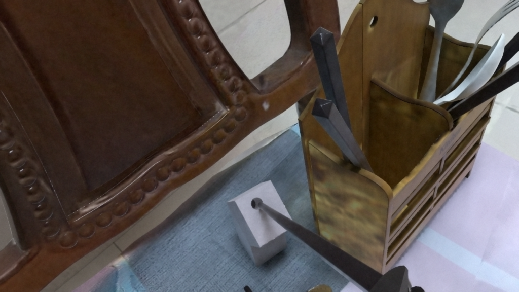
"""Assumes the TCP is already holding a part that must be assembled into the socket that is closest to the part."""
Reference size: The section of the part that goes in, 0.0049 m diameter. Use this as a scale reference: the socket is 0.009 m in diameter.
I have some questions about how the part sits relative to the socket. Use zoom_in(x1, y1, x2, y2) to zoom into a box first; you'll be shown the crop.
zoom_in(220, 150, 320, 250)
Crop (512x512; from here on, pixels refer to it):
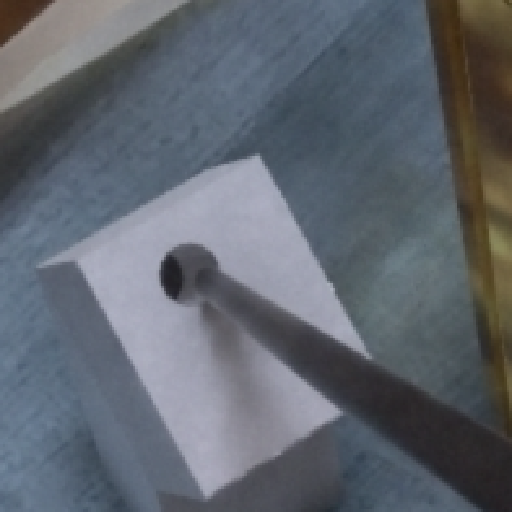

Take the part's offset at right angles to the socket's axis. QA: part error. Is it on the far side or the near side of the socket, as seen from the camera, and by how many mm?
Far side, 2.3 mm

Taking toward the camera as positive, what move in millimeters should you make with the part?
2.3 mm

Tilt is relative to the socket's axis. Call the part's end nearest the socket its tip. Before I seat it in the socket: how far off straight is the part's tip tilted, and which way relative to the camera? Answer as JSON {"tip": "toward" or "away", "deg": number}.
{"tip": "away", "deg": 6}

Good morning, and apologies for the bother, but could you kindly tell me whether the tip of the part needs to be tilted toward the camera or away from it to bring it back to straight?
Toward

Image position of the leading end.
(208, 281)

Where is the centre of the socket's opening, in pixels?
(190, 274)

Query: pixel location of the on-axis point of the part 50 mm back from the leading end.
(279, 331)

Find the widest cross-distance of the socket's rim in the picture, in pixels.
64 px

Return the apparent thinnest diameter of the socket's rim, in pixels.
60 px

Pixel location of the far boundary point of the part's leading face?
(223, 280)

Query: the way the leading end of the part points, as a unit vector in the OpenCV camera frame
[-0.17, 0.01, 0.98]

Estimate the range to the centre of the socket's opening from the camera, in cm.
33.7 cm

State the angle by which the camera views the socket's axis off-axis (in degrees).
15°

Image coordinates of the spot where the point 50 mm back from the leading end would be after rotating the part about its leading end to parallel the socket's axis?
(313, 270)

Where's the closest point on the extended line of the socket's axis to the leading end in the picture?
(191, 274)

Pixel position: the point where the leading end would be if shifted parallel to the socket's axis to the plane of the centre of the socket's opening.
(206, 281)

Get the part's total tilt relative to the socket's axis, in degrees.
10°
